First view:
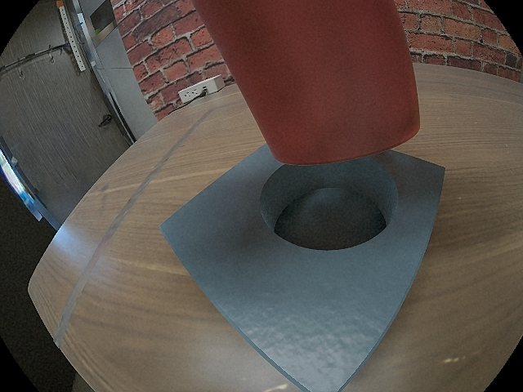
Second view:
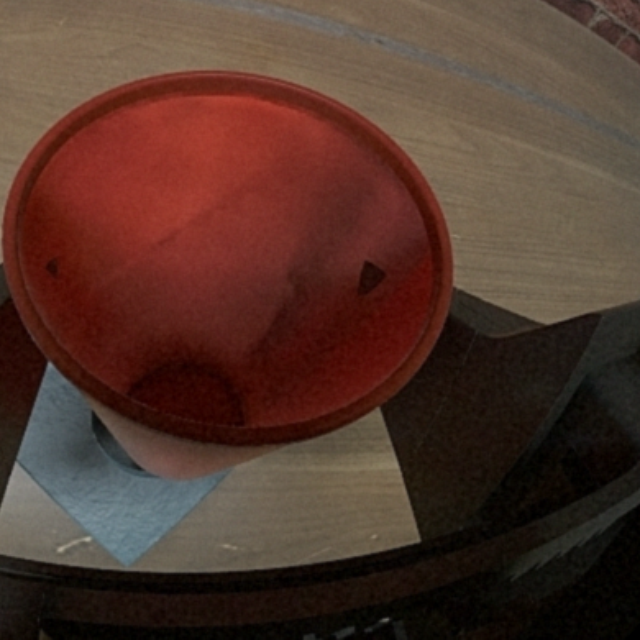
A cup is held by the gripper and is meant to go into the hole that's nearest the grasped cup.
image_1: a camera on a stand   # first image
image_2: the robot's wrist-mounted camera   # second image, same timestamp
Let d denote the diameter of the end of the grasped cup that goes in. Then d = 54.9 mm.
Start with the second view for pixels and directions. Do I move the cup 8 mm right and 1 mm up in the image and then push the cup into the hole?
Not yet. That move goes the wrong way. Tilt the cup's back end 6 deg right and 16 deg down in the image, pivoting on its leading end. Shift the cup 8 mm left and 1 mm up in the image. Then guide it straight in.
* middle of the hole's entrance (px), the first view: (328, 188)
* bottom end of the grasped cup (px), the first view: (345, 133)
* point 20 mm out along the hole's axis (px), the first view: (324, 144)
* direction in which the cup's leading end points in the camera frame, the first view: [0.36, 0.84, 0.40]
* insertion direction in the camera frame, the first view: [0.27, 0.72, 0.64]
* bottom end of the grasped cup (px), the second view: (181, 420)
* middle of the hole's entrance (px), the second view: (155, 418)
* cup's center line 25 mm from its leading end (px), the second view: (186, 404)
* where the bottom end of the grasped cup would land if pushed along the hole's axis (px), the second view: (172, 419)
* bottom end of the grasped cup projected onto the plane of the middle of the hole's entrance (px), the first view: (346, 186)

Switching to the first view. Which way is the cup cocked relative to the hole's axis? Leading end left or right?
right

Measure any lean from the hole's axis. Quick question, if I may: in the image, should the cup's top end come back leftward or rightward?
It should come back 10° rightward.

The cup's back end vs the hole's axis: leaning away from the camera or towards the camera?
away

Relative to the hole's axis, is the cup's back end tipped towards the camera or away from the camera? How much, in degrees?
14 deg away
